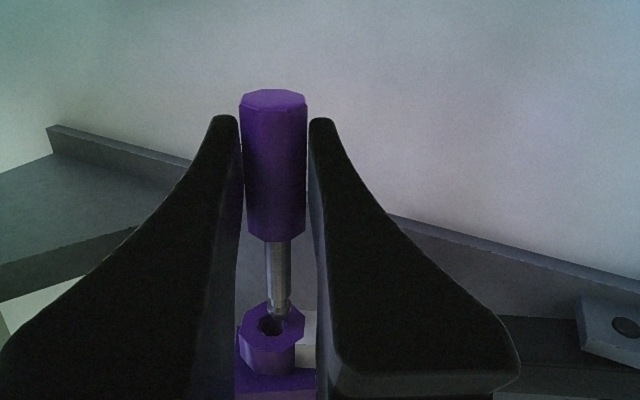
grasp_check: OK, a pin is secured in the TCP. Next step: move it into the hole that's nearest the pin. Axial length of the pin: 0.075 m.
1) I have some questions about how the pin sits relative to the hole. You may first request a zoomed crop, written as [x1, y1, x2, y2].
[210, 230, 340, 360]
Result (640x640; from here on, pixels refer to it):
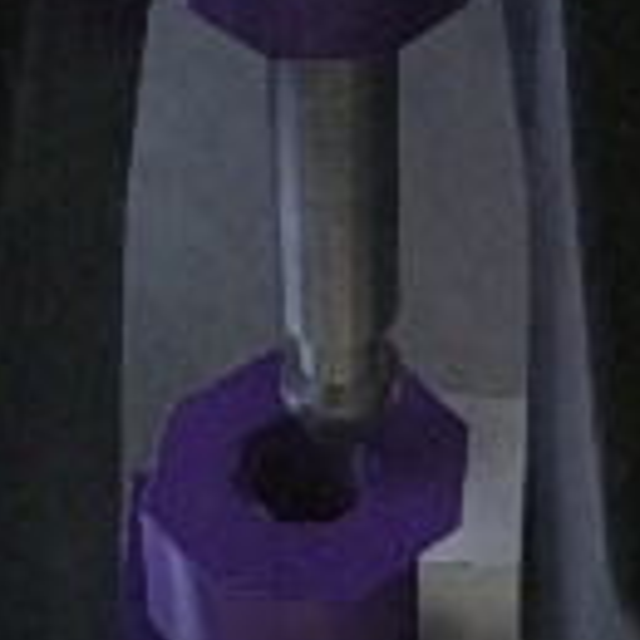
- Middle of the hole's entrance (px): (311,467)
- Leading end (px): (342,428)
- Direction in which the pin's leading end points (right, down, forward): [-0.03, 0.85, 0.53]
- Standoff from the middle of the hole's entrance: 3.5 mm
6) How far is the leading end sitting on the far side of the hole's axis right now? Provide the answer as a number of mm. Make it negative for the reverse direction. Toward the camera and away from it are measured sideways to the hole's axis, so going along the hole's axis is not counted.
0.2
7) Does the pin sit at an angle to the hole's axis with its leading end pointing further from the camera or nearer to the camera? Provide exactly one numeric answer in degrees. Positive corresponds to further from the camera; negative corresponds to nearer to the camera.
2
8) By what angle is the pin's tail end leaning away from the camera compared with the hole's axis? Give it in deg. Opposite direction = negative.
-2
